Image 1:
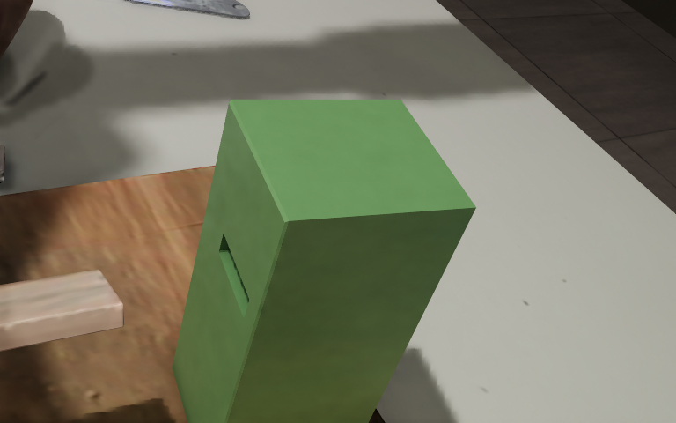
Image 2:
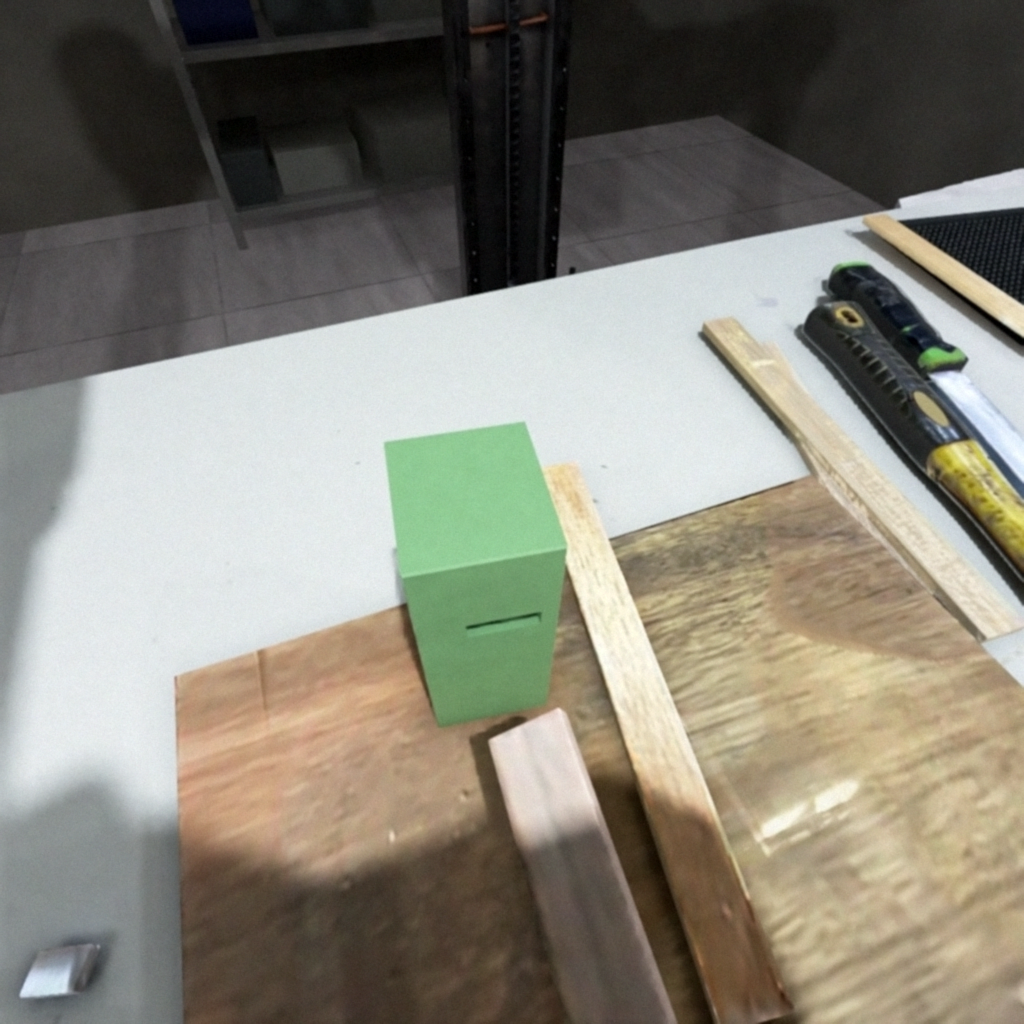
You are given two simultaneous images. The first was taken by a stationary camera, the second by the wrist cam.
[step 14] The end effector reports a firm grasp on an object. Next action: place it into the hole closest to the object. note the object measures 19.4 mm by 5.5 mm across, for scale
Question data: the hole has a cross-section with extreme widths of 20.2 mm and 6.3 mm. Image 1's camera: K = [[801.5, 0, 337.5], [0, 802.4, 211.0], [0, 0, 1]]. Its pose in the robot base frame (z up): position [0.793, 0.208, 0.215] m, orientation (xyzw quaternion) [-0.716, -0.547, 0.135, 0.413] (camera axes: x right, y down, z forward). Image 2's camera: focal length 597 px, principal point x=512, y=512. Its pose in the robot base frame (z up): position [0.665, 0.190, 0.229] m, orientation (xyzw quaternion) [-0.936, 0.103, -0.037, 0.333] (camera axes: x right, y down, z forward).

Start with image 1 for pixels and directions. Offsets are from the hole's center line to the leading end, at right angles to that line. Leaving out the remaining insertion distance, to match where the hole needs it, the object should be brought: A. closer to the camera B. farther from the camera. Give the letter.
A

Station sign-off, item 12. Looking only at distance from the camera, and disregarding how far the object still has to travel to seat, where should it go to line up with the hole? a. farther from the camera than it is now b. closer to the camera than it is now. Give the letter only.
b

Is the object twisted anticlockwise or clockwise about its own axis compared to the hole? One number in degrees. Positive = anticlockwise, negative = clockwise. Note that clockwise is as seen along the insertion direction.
+25

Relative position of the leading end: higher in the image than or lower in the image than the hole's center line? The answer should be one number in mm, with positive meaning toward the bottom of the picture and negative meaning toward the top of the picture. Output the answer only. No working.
+2.0

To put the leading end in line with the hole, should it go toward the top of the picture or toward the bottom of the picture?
up

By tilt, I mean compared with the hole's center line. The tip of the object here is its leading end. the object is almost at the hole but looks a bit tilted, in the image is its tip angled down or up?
its tip is angled up.

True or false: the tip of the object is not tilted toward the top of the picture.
False

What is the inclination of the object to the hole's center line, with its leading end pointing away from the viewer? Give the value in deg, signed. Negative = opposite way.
+2

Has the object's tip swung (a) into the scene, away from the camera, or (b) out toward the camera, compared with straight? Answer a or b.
a
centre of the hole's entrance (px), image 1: x=233, y=274
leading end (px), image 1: x=111, y=296
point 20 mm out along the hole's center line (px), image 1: x=142, y=284
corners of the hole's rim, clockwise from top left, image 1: x=223, y=232, x=249, y=299, x=243, y=319, x=218, y=252
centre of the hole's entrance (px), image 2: x=504, y=624
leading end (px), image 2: x=526, y=725
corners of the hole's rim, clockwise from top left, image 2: x=465, y=626, x=541, y=611, x=540, y=623, x=466, y=637
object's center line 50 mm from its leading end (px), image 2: x=605, y=977
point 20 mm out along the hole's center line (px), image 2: x=521, y=696
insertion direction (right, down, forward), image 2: [-0.22, -0.76, 0.62]
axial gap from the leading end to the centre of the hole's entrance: 26.1 mm
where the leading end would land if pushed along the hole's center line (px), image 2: x=504, y=630
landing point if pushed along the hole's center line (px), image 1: x=230, y=284
